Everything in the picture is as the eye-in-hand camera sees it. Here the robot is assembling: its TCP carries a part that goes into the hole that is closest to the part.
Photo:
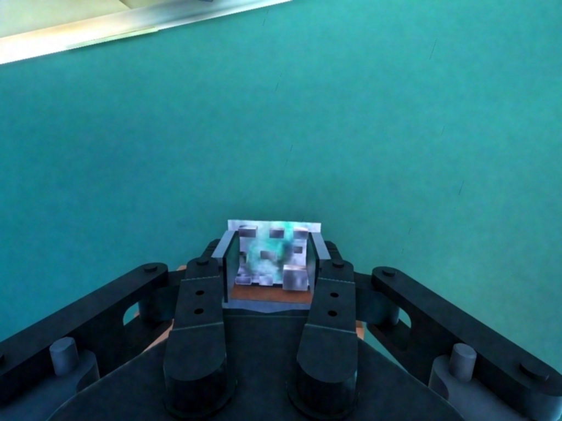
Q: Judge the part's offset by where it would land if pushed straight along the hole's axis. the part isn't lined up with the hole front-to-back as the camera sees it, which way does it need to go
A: back, away from the camera
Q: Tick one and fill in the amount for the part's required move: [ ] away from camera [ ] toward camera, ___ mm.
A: Away from camera, 8.0 mm
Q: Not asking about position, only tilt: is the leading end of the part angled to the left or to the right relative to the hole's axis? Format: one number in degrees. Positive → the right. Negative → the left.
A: 1
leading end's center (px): (272, 286)
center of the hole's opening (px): (278, 282)
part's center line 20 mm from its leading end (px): (273, 254)
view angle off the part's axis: 61°
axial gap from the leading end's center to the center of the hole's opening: 0.18 cm
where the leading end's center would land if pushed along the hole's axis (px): (272, 289)
